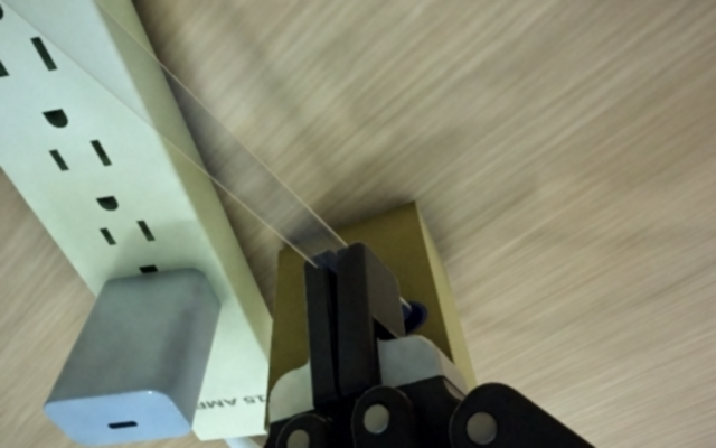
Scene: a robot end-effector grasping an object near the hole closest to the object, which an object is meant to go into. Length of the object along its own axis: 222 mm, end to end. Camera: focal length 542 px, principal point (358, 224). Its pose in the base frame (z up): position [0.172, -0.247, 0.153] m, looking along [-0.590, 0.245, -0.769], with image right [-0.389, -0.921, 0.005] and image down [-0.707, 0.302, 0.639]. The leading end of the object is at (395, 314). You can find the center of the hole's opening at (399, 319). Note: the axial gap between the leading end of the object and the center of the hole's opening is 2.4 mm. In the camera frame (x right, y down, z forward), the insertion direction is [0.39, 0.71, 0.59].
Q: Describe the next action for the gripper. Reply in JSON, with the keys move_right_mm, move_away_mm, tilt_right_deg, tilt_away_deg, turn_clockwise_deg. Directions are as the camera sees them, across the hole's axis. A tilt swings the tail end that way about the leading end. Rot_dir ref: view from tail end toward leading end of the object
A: {"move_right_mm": 0.2, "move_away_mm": 0.0, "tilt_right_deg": 10, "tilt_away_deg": 10, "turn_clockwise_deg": 0}
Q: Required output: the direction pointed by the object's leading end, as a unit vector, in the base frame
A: [-0.97, -0.11, -0.23]
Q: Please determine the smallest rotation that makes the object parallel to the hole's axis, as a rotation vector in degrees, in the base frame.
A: [0, 13, -6]
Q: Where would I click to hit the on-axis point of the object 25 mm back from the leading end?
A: (353, 275)
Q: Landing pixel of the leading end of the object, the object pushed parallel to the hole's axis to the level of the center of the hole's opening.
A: (398, 319)
